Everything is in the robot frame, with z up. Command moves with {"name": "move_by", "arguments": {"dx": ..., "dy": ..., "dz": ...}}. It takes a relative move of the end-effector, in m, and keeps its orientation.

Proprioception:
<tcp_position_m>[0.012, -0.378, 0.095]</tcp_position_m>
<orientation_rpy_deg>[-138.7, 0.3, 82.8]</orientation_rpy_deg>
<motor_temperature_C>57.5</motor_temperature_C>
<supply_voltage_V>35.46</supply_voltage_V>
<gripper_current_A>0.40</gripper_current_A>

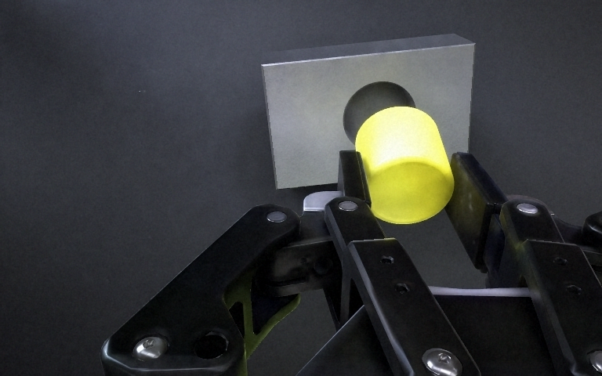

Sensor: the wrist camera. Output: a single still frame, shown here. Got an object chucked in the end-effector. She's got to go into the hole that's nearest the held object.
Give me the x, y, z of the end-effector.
[0.012, -0.378, 0.095]
